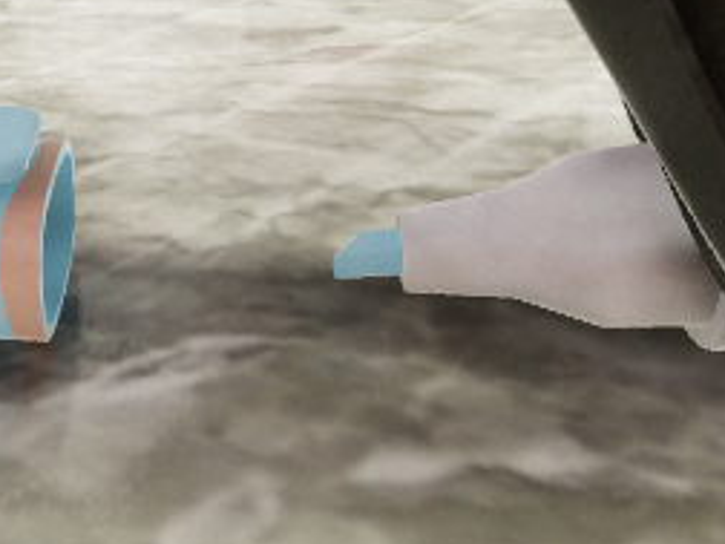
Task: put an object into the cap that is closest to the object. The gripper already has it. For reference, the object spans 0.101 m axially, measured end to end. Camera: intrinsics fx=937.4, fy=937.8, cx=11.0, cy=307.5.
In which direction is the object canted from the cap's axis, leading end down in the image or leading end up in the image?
Down

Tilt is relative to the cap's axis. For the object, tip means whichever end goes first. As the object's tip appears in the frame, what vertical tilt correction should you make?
Tip tilted up

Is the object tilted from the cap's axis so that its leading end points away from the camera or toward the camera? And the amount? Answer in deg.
Away, 7°

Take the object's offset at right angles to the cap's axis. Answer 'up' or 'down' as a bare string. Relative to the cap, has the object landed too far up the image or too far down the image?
down
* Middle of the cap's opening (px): (59, 235)
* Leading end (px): (332, 260)
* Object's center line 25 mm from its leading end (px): (641, 237)
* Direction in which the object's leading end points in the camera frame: [-0.95, 0.06, 0.32]

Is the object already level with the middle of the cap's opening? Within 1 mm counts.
No
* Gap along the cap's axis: 25.7 mm
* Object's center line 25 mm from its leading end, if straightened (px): (627, 270)
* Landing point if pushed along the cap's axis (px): (61, 252)
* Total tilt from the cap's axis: 10°
